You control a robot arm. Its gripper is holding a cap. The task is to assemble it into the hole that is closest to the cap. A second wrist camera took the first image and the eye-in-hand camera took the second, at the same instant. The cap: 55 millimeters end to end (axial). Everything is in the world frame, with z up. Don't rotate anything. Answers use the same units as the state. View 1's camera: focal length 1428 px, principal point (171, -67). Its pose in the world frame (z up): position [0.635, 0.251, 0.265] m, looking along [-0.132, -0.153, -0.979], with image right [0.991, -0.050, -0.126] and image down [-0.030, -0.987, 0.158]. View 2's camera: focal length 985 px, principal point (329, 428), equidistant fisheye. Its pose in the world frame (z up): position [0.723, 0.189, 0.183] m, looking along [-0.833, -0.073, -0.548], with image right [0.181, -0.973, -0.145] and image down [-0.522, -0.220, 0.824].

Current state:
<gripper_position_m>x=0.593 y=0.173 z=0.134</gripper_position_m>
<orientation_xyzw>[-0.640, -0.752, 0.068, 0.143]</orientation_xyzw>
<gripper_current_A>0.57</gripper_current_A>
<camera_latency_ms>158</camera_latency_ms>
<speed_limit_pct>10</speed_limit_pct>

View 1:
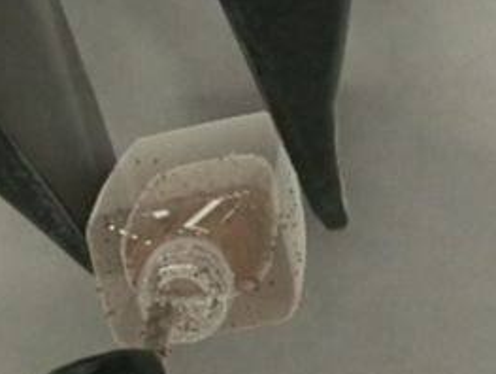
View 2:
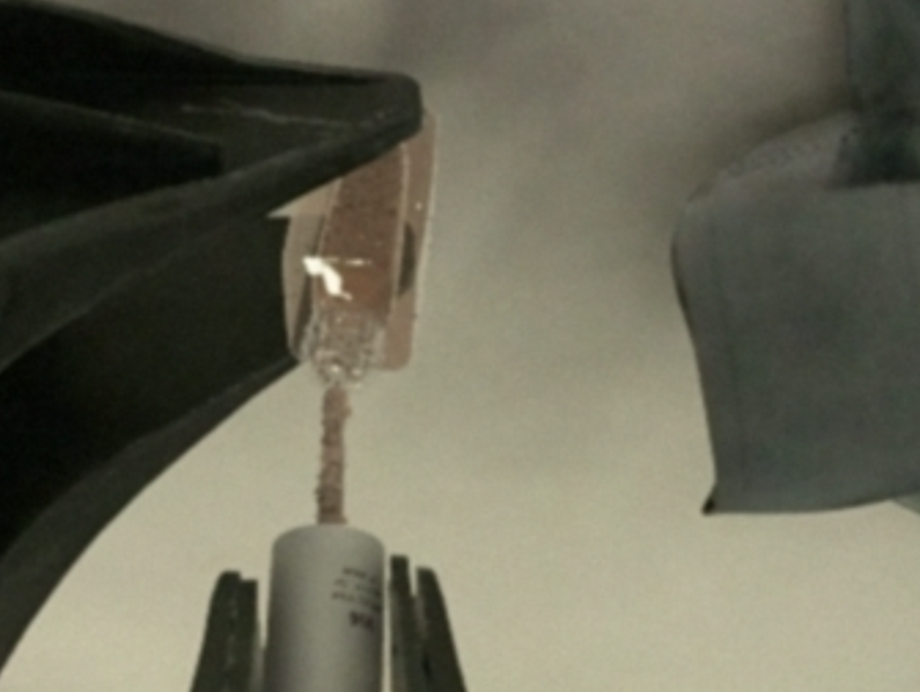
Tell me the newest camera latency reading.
158 ms
